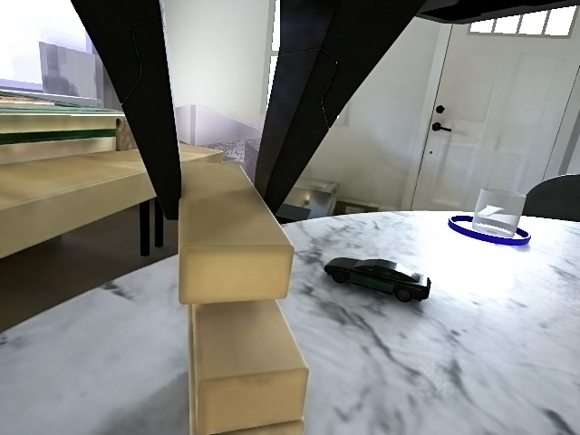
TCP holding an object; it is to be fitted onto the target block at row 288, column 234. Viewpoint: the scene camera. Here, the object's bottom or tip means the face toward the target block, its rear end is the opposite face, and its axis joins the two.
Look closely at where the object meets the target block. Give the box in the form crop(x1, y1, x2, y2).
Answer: crop(80, 105, 410, 435)
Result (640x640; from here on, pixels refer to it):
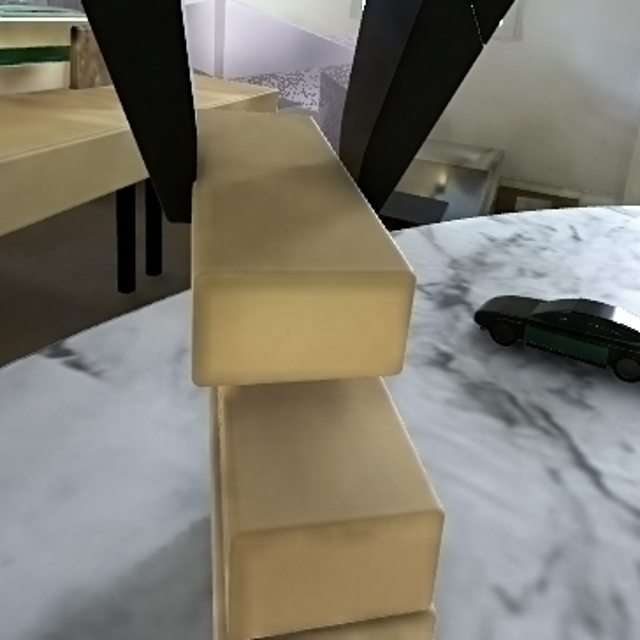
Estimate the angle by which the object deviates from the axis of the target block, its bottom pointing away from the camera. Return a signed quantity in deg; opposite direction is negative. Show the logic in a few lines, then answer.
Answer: Bottom at (269, 248)
10 mm back along its center line: (272, 191)
If it were straight, that would be at (271, 190)
The difference has a component of 1.2 px nearer to the camera
At about 1.66 px/mm, that's 1.2 / 1.66 = 0.7 mm
Its rear end leans asin(0.7 / 10) = 4° that way, so its bottom points further from the camera
Final answer: +4
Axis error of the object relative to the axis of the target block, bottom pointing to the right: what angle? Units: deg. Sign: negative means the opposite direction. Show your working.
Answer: Bottom at (269, 248)
10 mm back along its center line: (272, 191)
If it were straight, that would be at (271, 190)
The difference has a component of 1.4 px to the right
At about 6.38 px/mm, that's 1.4 / 6.38 = 0.2 mm
Its rear end leans asin(0.2 / 10) = 1° that way, so its bottom points to the left
Final answer: -1
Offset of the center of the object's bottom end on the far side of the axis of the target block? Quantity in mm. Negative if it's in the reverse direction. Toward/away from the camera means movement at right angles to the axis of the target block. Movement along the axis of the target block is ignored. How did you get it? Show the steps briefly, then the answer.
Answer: Bottom at (269, 248), target block at (299, 355)
Gap along the axis ≈ 13.3 mm
Pushed straight on, it lands at (265, 321)
Its miss has a component of 32.9 px further from the camera
Scale that way ≈ 2.88 px/mm
Offset = 32.9 / 2.88 = 11.4 mm
Final answer: +11.4
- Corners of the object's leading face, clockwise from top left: (190, 173), (307, 177), (404, 378), (191, 392)
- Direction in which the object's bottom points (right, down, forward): [-0.13, 0.93, 0.35]
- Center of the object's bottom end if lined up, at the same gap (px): (304, 276)
